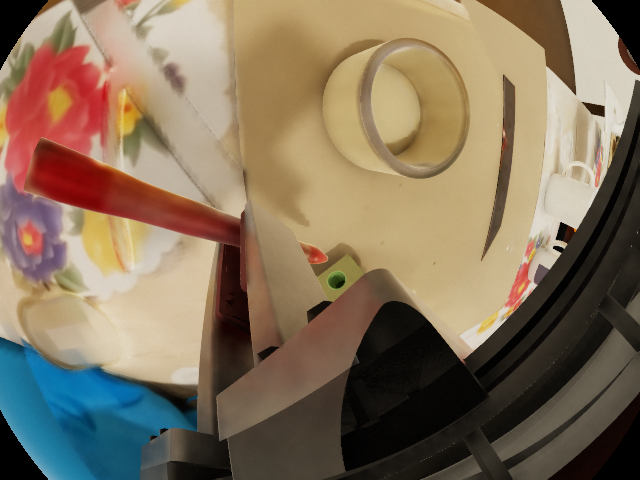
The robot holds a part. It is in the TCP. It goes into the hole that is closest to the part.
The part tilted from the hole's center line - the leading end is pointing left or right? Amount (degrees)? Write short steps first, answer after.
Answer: Leading end at [324, 258]
50 mm back along its center line: [279, 245]
If it were straight, that would be at [291, 215]
The difference has a component of 11.8 px left
At about 1.99 px/mm, that's 11.8 / 1.99 = 5.9 mm
Its rear end leans asin(5.9 / 50) = 7° that way, so its leading end points right
=> Right, 7°
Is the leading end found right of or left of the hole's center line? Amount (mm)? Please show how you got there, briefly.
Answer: Leading end at [324, 258], hole at [336, 280]
Gap along the axis ≈ 32.0 mm
Pushed straight in, it lands at [338, 276]
Its miss has a component of 1.9 px right
Scale that way ≈ 1.32 px/mm
Offset = 1.9 / 1.32 = 1.4 mm
=> Right, 1.4 mm
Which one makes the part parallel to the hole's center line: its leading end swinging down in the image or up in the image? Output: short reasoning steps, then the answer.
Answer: Leading end at [324, 258]
50 mm back along its center line: [279, 245]
If it were straight, that would be at [291, 215]
The difference has a component of 25.3 px down in the image
At about 1.87 px/mm, that's 25.3 / 1.87 = 13.5 mm
Its rear end leans asin(13.5 / 50) = 16° that way, so its leading end points up in the image
=> Down
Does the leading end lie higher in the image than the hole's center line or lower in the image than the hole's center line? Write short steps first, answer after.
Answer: Leading end at [324, 258], hole at [336, 280]
Gap along the axis ≈ 32.0 mm
Pushed straight in, it lands at [338, 276]
Its miss has a component of 4.0 px up in the image
Scale that way ≈ 1.27 px/mm
Offset = 4.0 / 1.27 = 3.1 mm
=> Higher
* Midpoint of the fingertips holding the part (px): [255, 236]
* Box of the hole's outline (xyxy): [327, 271, 345, 288]
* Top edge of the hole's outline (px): [336, 271]
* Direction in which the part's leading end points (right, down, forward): [0.43, 0.19, 0.89]
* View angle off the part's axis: 25°
